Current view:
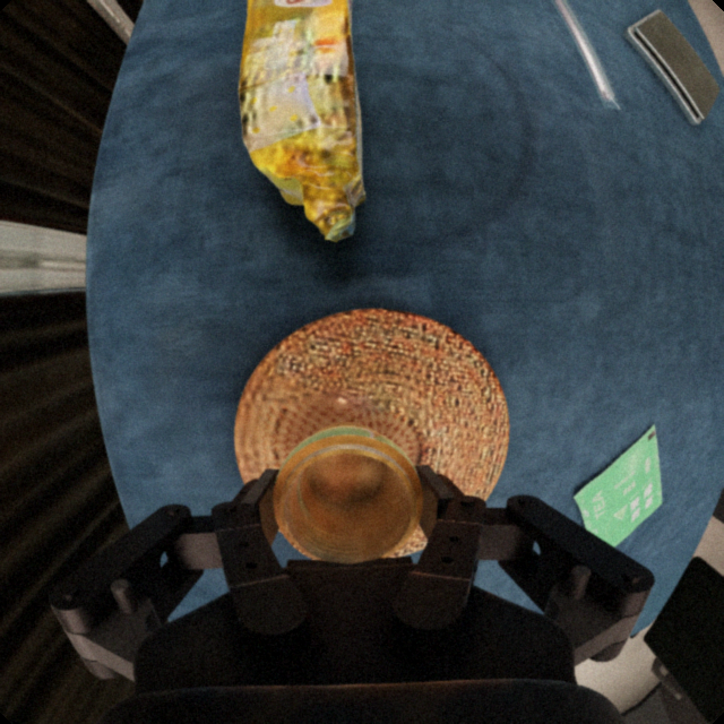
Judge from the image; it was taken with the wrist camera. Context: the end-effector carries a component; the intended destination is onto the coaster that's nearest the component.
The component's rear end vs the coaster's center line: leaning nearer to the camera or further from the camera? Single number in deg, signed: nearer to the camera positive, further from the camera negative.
8

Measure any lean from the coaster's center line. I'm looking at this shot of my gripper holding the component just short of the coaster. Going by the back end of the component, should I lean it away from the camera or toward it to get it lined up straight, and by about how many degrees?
Away from the camera, 8°
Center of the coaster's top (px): [373, 456]
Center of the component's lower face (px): [347, 467]
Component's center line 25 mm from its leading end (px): [347, 486]
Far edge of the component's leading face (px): [352, 508]
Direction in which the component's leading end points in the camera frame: [-0.05, -0.04, 1.00]
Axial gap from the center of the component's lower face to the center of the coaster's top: 9.7 mm
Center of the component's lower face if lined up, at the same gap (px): [375, 465]
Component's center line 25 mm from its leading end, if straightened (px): [347, 493]
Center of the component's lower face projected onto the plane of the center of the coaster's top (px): [346, 458]
